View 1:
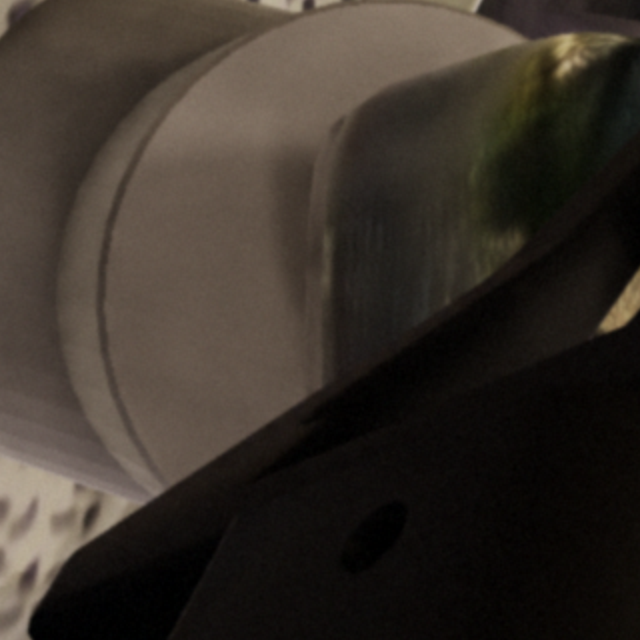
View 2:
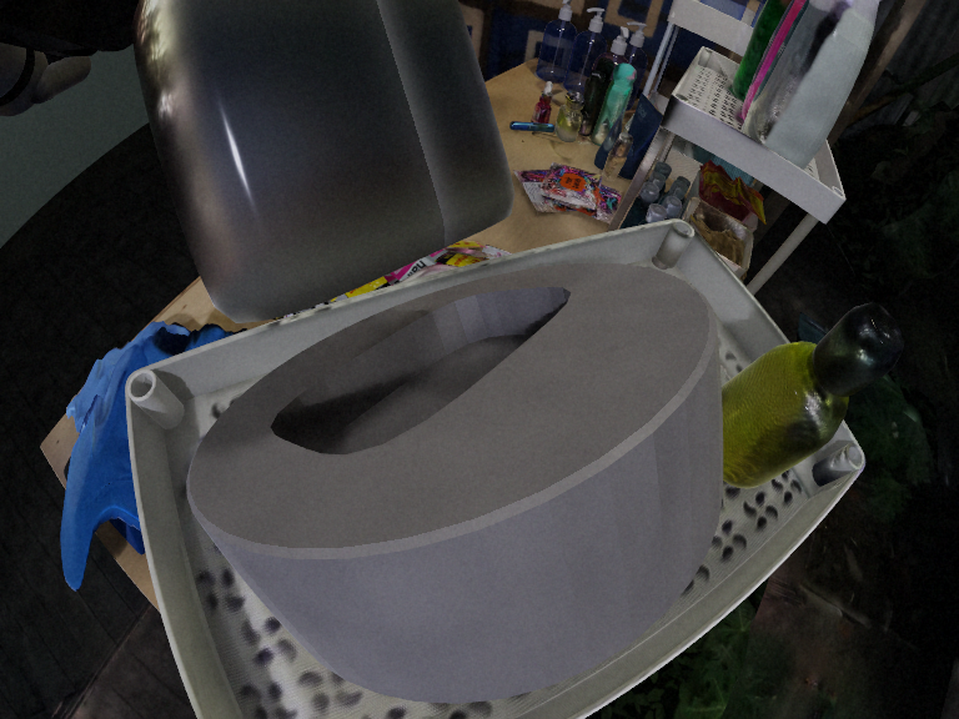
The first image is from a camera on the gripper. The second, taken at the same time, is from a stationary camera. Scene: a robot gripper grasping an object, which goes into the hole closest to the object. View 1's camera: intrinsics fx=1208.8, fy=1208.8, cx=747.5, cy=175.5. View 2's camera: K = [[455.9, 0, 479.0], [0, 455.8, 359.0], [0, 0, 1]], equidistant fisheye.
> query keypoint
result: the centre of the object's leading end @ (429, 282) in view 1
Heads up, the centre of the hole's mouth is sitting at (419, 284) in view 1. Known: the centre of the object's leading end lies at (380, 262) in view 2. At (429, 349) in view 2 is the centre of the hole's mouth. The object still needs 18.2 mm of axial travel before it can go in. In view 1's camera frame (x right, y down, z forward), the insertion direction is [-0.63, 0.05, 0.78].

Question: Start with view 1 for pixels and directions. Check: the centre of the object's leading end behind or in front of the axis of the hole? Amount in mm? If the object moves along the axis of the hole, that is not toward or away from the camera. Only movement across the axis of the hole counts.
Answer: In front, 6.2 mm
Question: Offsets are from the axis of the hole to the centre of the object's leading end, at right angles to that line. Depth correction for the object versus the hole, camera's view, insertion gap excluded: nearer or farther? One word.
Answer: farther
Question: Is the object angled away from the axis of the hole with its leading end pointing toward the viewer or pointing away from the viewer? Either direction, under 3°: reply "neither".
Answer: neither
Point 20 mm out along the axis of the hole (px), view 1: (469, 286)
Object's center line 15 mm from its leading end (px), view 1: (471, 283)
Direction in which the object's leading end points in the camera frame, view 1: [-0.63, 0.06, 0.77]
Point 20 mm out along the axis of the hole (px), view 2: (394, 250)
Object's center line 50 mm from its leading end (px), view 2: (305, 27)
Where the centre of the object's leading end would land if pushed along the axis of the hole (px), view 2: (411, 347)
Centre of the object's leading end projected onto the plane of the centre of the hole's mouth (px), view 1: (385, 280)
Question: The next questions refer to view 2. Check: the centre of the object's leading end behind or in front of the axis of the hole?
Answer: Behind
